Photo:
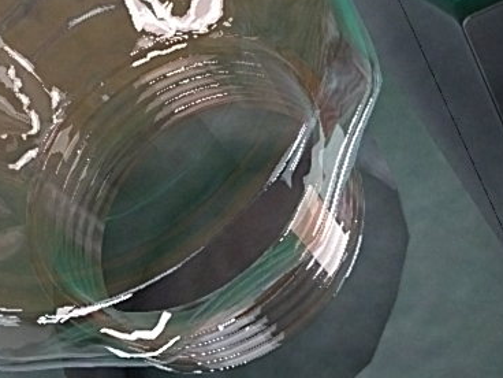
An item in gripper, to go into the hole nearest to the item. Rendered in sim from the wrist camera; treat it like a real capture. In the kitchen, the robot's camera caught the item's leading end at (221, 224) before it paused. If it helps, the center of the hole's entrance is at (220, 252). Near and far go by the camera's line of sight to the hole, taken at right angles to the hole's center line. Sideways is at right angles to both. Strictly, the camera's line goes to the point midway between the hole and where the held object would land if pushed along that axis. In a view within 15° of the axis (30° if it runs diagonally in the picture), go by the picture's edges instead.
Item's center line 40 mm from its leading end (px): (95, 79)
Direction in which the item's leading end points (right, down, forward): [0.37, 0.59, 0.72]
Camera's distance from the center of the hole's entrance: 16.1 cm
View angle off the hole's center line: 32.5°
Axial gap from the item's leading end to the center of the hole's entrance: 1.7 mm
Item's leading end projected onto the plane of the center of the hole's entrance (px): (225, 228)

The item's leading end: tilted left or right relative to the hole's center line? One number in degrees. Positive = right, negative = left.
-1.5

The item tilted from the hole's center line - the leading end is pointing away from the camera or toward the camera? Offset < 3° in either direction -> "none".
none

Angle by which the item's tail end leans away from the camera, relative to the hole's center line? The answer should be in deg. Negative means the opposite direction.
0.9

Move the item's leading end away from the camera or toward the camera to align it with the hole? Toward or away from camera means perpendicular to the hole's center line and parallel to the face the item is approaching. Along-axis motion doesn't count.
Toward

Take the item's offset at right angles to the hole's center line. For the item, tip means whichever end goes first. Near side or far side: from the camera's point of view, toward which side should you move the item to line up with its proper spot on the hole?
Near side
